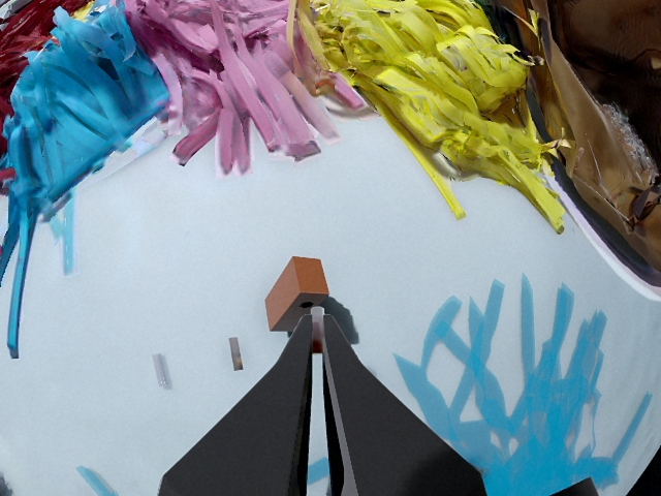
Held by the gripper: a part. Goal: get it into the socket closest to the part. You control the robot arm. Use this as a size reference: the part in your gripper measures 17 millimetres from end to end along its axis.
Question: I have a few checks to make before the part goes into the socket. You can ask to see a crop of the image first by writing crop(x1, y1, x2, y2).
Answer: crop(250, 270, 360, 380)
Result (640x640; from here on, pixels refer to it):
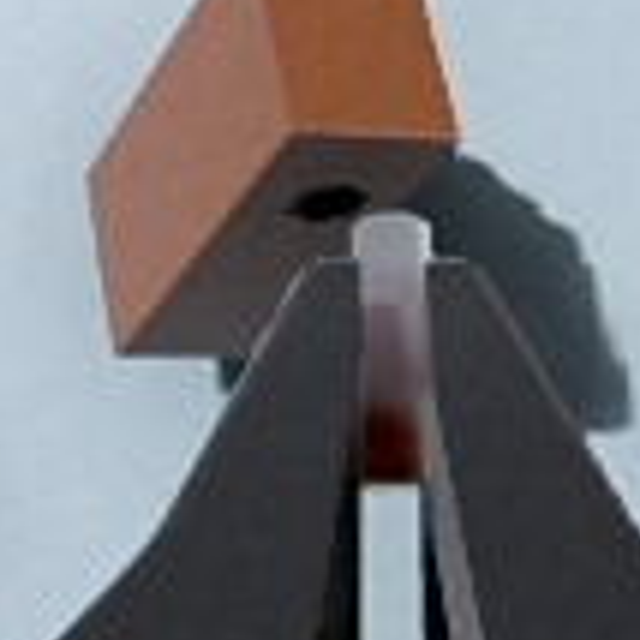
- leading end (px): [391, 227]
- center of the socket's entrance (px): [327, 204]
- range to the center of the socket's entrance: 12.3 cm
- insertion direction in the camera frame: [-0.23, -0.79, 0.57]
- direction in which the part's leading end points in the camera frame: [-0.02, -0.81, 0.59]
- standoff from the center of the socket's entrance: 5 mm
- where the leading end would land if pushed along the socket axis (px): [375, 160]
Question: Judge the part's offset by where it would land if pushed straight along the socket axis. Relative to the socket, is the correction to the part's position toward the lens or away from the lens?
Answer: Away from the lens
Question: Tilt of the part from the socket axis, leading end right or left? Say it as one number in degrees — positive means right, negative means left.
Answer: 12
